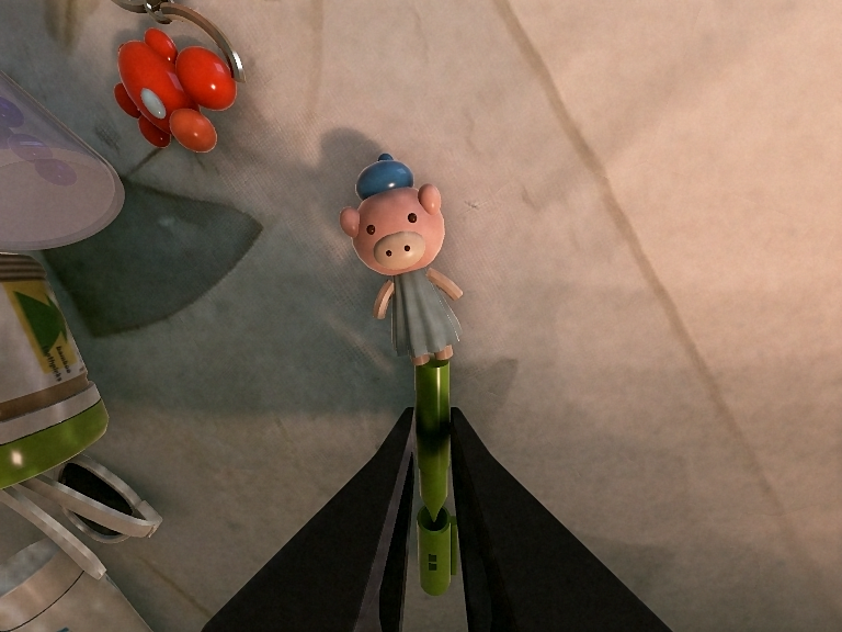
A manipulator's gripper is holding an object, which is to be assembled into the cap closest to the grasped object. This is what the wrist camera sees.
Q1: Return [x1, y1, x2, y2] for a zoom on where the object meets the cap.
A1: [380, 440, 490, 550]
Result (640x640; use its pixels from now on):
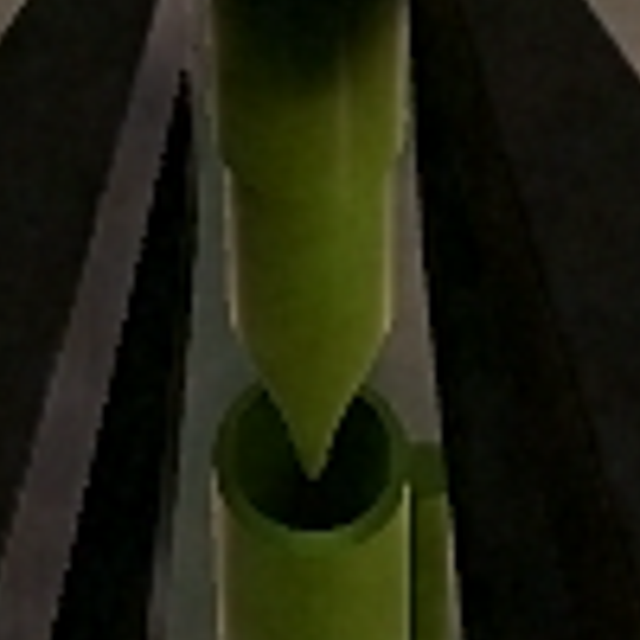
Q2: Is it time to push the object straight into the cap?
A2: Yes. It's lined up and straight, so slide it straight in.
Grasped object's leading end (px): (313, 467)
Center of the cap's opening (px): (311, 451)
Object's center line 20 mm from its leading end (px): (309, 250)
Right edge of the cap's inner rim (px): (392, 452)
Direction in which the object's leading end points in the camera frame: [0.02, 0.97, 0.23]
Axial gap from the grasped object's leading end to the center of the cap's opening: 0.9 mm
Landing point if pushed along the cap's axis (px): (313, 477)
